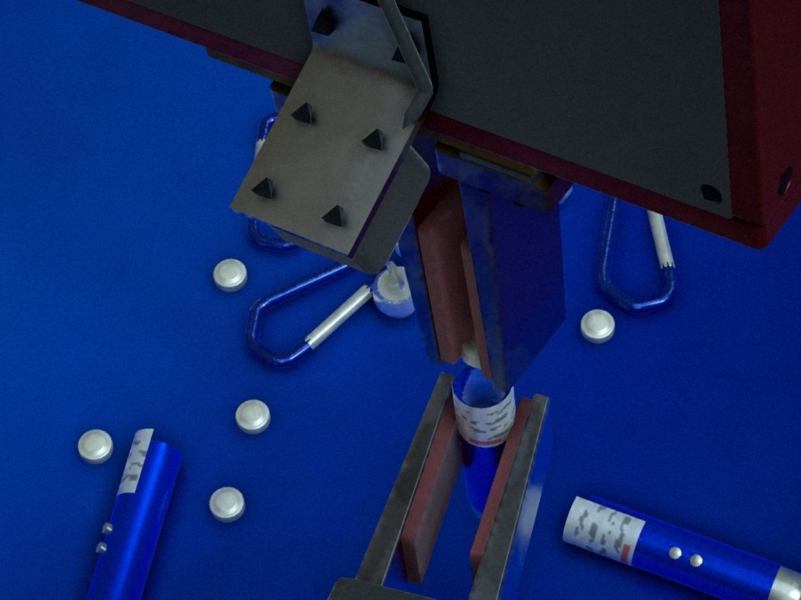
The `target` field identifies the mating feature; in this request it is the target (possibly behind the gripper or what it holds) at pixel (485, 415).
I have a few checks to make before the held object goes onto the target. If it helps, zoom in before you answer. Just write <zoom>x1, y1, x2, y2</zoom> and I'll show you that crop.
<zoom>390, 310, 580, 500</zoom>
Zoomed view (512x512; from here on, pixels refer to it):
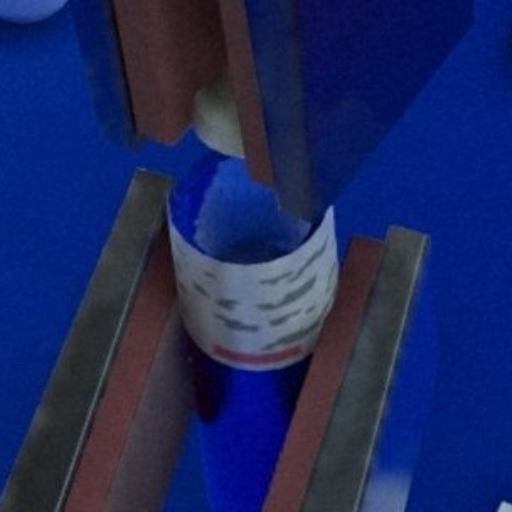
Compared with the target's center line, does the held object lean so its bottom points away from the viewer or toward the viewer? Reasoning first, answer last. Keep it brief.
Bottom at (248, 126)
10 mm back along its center line: (253, 25)
If it were straight, that would be at (243, 65)
The difference has a component of 45.1 px away from the viewer
At about 11.03 px/mm, that's 45.1 / 11.03 = 4.1 mm
Its top leans asin(4.1 / 10) = 24° that way, so its bottom points toward the viewer
So: Toward
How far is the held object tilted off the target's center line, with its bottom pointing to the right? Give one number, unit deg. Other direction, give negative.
-6
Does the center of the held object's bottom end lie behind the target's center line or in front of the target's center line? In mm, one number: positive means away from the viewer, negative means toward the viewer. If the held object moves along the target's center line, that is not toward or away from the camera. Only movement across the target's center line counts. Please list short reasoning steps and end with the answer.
Bottom at (248, 126), target at (257, 284)
Gap along the axis ≈ 31.8 mm
Pushed straight on, it lands at (263, 307)
Its miss has a component of 23.3 px toward the viewer
Scale that way ≈ 10.6 px/mm
Offset = 23.3 / 10.6 = 2.2 mm
So: -2.2
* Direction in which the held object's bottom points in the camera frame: [-0.02, 0.81, 0.58]
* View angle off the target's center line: 27°
